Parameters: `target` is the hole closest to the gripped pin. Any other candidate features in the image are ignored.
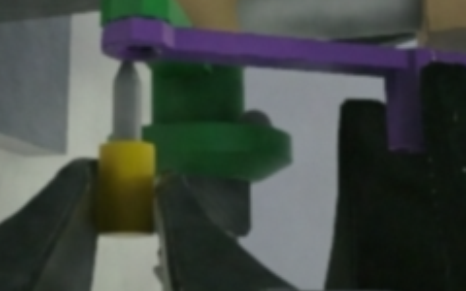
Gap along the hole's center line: 2.2 mm
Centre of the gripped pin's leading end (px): (127, 61)
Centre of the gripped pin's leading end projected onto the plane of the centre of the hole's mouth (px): (127, 52)
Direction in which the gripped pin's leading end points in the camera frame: [0.00, -0.96, 0.29]
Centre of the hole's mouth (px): (138, 52)
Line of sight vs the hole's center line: 73°
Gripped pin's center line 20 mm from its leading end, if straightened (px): (126, 139)
